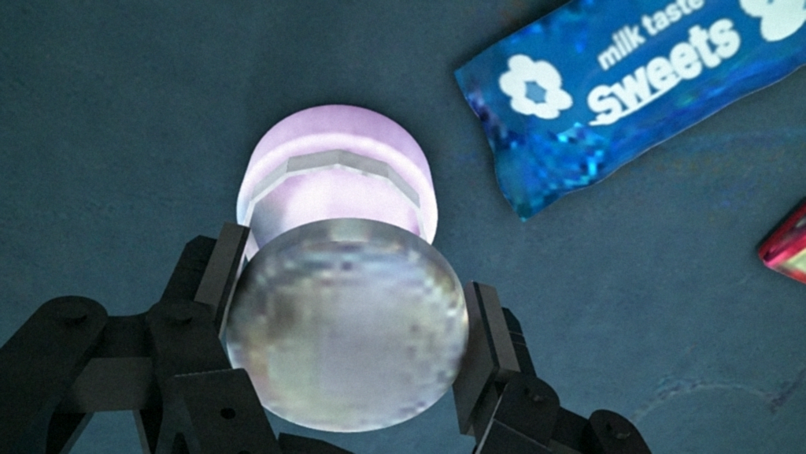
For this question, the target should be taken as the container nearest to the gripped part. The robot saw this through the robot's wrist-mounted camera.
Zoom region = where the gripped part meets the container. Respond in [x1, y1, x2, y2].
[180, 94, 540, 454]
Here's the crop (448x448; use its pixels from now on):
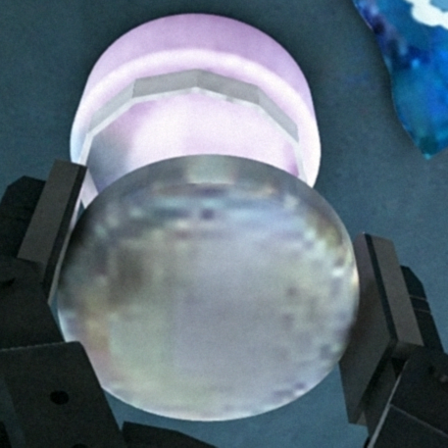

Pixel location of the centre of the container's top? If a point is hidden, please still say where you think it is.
(192, 187)

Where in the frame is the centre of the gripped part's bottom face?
(210, 281)

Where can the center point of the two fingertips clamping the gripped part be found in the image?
(215, 238)

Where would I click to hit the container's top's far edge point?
(189, 271)

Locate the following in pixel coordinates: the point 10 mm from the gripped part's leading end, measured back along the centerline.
(209, 312)

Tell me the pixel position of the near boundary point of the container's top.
(196, 88)

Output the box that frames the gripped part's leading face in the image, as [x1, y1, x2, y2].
[64, 153, 355, 388]

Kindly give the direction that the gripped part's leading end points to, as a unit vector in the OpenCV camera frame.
[-0.05, -0.50, 0.87]

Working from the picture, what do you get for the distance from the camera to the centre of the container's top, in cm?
20.0 cm

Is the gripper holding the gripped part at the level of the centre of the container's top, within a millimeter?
no

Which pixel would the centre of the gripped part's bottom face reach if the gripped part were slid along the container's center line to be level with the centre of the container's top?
(213, 189)

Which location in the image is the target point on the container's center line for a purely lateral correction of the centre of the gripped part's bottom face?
(186, 279)

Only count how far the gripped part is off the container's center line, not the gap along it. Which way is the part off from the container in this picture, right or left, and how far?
Right, 5.0 mm

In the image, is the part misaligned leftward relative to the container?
No

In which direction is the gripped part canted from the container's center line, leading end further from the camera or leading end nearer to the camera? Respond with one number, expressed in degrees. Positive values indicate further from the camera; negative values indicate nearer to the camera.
7

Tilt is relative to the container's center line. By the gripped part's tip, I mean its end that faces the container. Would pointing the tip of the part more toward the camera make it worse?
No

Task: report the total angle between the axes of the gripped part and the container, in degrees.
7°
